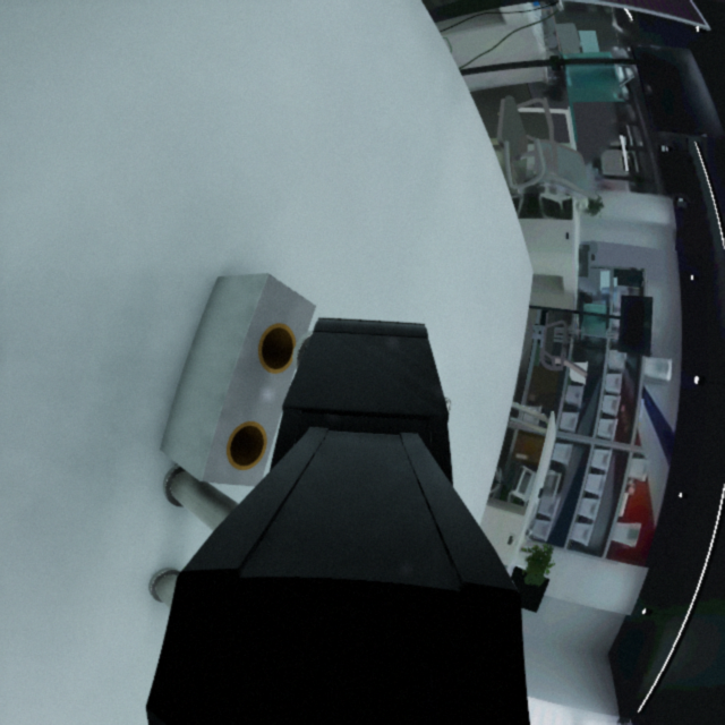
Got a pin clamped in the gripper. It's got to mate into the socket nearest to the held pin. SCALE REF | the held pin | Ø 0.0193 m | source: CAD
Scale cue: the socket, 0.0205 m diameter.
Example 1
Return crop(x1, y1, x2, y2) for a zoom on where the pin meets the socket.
crop(220, 260, 380, 420)
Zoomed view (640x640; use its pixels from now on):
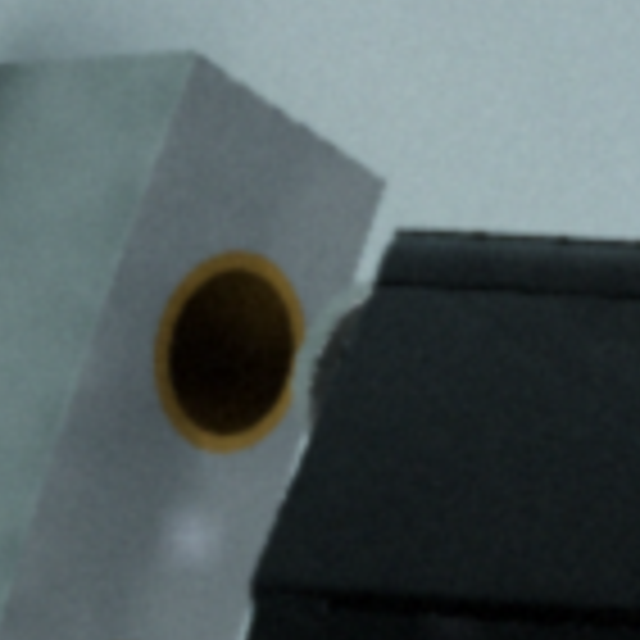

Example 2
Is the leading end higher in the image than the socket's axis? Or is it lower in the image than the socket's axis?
higher

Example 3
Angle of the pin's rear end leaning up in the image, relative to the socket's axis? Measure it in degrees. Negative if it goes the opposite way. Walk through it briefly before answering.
Leading end at (363,365)
10 mm back along its center line: (427,398)
If it were straight, that would be at (436,377)
The difference has a component of 22.3 px down in the image
At about 10.03 px/mm, that's 22.3 / 10.03 = 2.2 mm
Its rear end leans asin(2.2 / 10) = 13° that way, so its leading end points up in the image
Answer: -13

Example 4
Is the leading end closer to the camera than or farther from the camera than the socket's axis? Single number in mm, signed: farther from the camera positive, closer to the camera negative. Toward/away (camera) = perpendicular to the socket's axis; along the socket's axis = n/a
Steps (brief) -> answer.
Leading end at (363,365), socket at (233,352)
Gap along the axis ≈ 30.2 mm
Pushed straight in, it lands at (181,336)
Its miss has a component of 54.2 px closer to the camera
Scale that way ≈ 6.23 px/mm
Offset = 54.2 / 6.23 = 8.7 mm
Answer: -8.7
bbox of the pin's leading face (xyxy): [290, 276, 432, 451]
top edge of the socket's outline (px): (247,270)
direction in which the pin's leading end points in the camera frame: [-0.73, -0.35, 0.59]
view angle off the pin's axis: 46 deg
